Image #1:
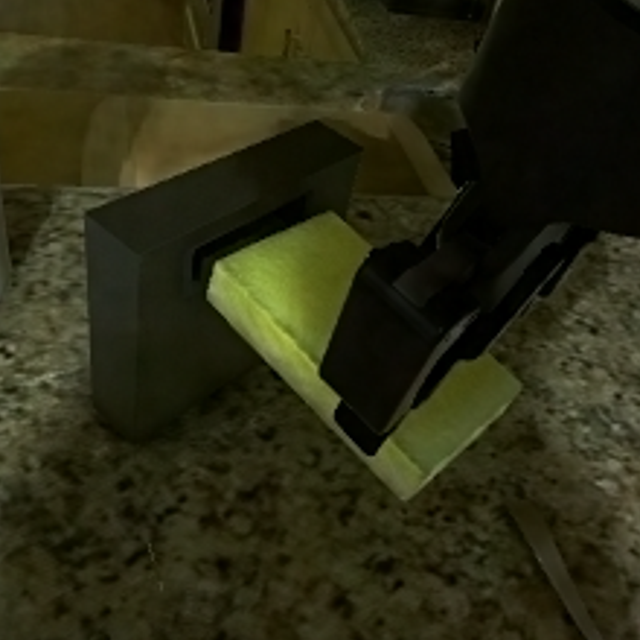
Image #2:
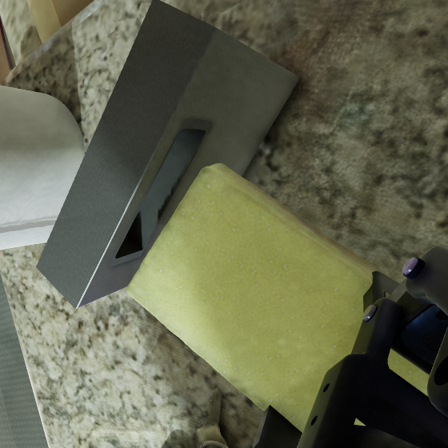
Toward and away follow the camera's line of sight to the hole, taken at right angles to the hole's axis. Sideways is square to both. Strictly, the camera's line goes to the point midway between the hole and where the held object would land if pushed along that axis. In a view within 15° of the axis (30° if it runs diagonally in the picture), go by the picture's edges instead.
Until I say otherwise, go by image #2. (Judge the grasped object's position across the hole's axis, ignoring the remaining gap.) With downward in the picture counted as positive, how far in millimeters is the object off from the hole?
+8.3 mm
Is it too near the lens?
Yes
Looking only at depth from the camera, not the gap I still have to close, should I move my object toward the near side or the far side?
Toward the far side.
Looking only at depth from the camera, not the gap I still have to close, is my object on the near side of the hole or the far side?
It's on the near side.
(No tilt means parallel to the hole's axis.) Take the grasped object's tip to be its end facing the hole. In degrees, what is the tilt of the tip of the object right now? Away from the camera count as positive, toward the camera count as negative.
-9°
